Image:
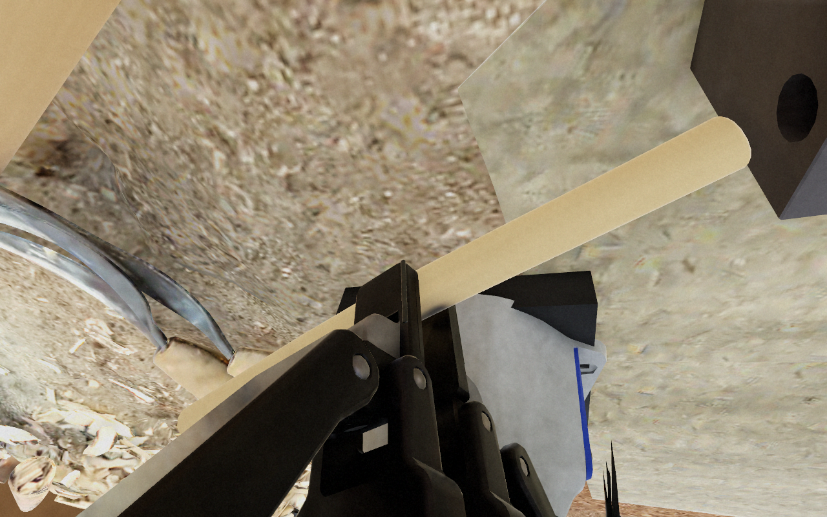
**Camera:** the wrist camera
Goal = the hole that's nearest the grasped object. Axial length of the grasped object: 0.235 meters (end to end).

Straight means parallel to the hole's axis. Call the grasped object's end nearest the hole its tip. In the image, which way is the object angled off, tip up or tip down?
Tip up
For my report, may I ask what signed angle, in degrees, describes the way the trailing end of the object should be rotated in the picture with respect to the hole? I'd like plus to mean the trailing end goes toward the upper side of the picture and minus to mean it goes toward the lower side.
+22°
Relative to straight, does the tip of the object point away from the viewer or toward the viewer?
toward
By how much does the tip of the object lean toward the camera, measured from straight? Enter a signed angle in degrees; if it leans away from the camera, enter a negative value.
2°
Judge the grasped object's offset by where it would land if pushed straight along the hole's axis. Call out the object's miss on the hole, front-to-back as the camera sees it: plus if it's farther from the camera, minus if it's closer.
-4.6 mm
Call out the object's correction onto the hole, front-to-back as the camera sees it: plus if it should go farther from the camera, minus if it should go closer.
+4.6 mm
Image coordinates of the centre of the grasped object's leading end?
[735, 138]
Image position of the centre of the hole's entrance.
[795, 109]
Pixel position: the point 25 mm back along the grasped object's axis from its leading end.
[628, 194]
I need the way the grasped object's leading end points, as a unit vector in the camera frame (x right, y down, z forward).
[0.79, -0.46, -0.41]
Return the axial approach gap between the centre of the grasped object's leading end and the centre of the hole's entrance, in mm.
13.5
